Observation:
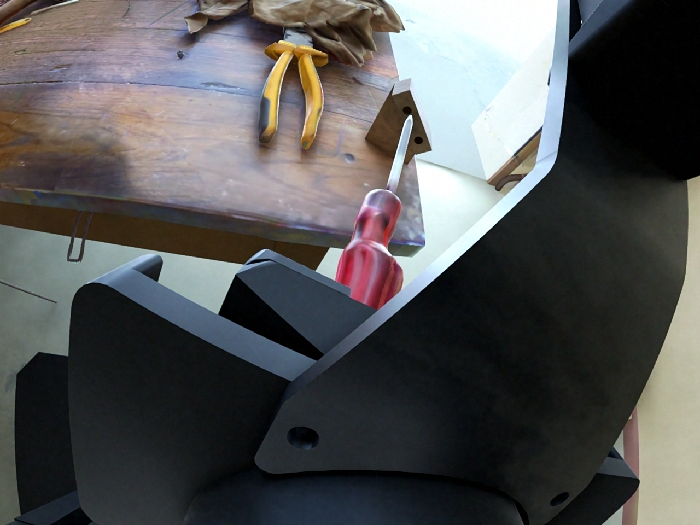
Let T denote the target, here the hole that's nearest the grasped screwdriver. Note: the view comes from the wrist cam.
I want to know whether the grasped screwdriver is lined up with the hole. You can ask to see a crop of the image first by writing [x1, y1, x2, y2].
[360, 50, 460, 150]
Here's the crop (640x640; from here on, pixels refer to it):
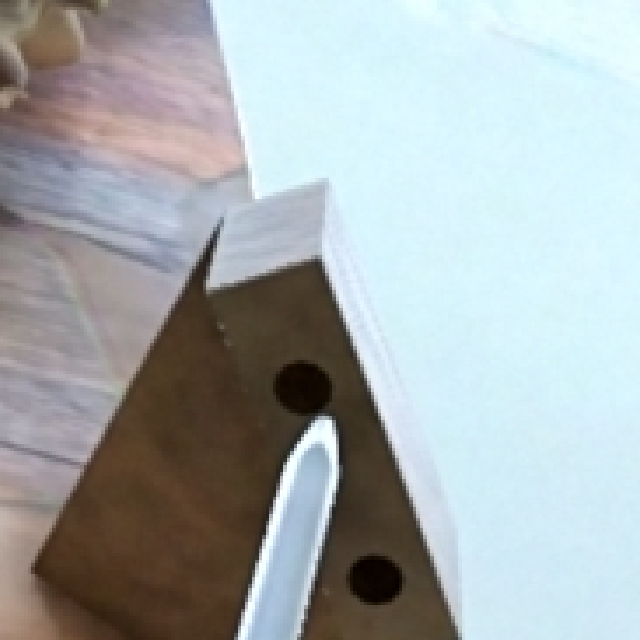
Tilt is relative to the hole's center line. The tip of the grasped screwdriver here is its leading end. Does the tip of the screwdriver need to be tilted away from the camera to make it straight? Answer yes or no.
yes
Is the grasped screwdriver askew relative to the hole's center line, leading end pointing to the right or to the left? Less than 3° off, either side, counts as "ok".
Right
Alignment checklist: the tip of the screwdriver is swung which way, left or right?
right
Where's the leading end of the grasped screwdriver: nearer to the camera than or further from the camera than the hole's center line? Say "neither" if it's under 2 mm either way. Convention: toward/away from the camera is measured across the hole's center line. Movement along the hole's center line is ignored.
Further
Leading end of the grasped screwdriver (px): (324, 425)
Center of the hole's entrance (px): (303, 388)
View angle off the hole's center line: 19°
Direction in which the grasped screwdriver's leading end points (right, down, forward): [0.27, -0.77, 0.59]
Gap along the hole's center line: 4.7 mm
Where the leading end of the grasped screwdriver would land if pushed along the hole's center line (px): (325, 411)
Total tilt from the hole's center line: 9°
